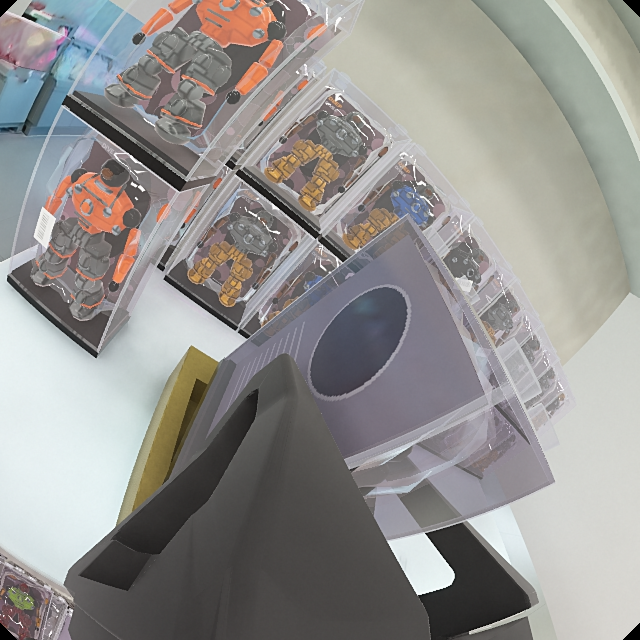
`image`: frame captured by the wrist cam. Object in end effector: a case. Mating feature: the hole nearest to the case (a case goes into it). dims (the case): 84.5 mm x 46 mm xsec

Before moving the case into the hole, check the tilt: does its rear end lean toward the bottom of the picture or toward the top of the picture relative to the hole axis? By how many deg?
9° down

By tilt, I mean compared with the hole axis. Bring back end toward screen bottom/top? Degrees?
Toward screen top, 9°

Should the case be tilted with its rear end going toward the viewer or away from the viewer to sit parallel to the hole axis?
away

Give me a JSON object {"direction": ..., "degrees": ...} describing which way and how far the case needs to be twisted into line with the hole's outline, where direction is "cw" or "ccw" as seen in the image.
{"direction": "ccw", "degrees": 5}
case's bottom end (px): (229, 452)
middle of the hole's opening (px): (220, 460)
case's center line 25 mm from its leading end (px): (263, 437)
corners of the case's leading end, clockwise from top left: (219, 361), (282, 409), (249, 555), (151, 512)
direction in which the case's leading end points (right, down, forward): [-0.73, 0.53, 0.44]
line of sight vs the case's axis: 37°
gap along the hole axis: 9.5 mm
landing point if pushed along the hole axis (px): (219, 460)
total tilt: 11°
